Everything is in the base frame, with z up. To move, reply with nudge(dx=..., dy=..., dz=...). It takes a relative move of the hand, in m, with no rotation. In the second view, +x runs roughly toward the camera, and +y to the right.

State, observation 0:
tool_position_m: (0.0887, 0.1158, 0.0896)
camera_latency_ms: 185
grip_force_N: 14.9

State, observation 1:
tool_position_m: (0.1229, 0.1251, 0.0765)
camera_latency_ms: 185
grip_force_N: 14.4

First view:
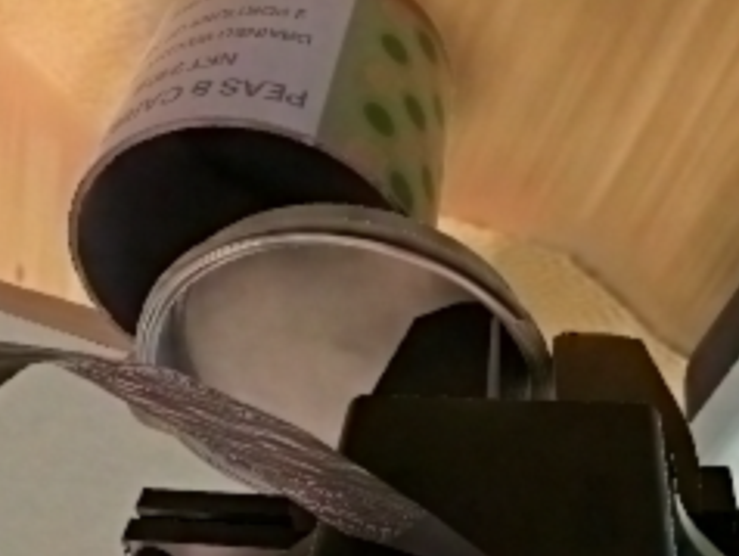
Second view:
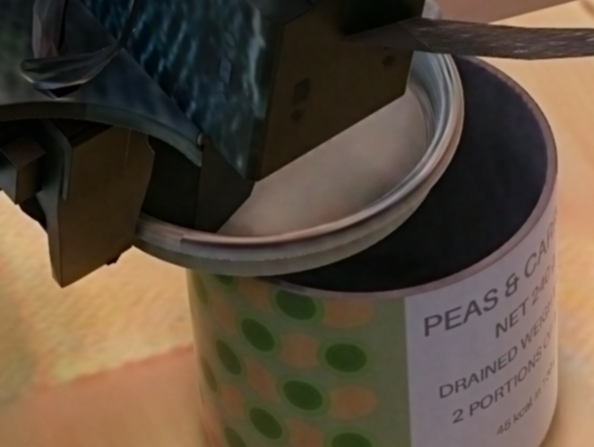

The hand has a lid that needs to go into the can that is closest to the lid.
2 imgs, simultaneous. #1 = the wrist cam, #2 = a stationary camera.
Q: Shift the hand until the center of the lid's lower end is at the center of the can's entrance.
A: nudge(dx=-0.0130, dy=0.0150, dz=-0.0150)

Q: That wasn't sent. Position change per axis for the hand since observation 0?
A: (0.0342, 0.0093, -0.0131)

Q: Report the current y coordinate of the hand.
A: 0.1251
